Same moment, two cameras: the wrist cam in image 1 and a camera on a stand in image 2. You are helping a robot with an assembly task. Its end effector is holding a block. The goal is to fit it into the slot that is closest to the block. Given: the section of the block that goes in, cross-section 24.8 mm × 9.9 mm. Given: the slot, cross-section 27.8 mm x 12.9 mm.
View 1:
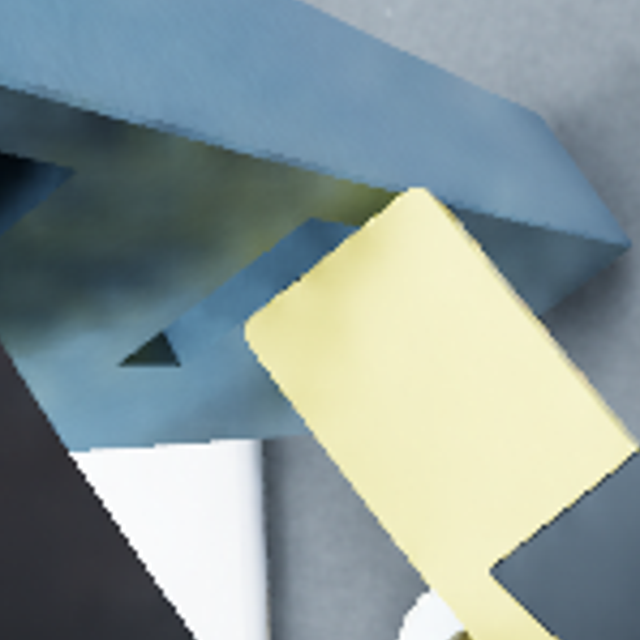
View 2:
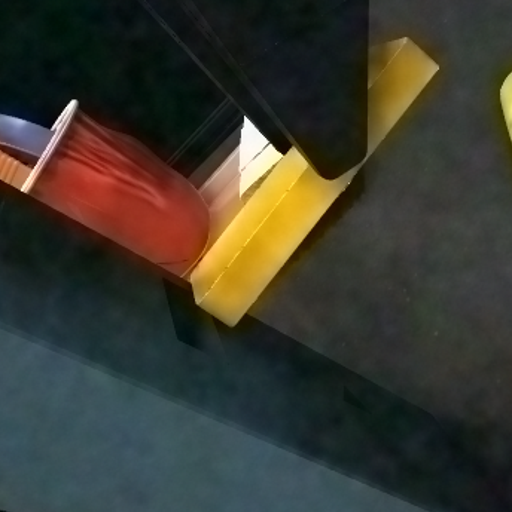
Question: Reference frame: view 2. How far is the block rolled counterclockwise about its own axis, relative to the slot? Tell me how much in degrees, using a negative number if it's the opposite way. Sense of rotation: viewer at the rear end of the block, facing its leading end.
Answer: -11
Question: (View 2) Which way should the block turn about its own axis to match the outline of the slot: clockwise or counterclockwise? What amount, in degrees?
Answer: 11° counterclockwise
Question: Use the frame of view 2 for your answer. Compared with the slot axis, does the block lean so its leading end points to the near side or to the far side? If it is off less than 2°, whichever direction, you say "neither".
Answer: Near side
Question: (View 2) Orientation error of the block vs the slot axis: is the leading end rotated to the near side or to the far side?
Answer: Near side
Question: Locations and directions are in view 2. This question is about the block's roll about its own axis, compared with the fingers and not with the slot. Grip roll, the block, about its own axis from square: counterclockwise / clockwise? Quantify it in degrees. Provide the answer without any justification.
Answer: 9° clockwise
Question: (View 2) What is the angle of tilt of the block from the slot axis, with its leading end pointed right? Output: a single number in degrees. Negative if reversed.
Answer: -1
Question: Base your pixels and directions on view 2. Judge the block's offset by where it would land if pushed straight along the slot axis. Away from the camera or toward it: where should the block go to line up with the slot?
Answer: Toward it
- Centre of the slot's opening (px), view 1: (241, 297)
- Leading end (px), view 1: (340, 260)
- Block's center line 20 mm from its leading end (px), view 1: (452, 405)
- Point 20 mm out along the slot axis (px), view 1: (335, 456)
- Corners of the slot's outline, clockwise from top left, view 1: (115, 365), (309, 217), (365, 228), (181, 366)
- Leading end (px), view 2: (208, 301)
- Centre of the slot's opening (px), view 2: (193, 317)
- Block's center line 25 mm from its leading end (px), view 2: (273, 219)
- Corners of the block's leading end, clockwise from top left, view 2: (189, 275), (220, 296), (230, 331), (194, 307)
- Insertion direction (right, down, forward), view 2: [-0.60, 0.79, 0.10]
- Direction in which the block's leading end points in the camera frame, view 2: [-0.62, 0.79, 0.01]
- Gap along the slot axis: 1 mm
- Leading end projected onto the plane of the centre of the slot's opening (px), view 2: (204, 306)
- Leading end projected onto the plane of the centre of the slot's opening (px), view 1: (333, 248)
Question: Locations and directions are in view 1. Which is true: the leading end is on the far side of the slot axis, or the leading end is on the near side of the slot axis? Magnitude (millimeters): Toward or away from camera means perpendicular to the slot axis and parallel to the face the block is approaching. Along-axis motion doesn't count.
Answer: 1 mm to the far side
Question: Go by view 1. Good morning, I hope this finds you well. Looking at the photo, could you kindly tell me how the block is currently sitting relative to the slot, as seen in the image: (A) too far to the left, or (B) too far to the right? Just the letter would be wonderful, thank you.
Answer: B
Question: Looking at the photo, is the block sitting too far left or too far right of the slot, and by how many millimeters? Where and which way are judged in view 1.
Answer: Too far right, 11 mm
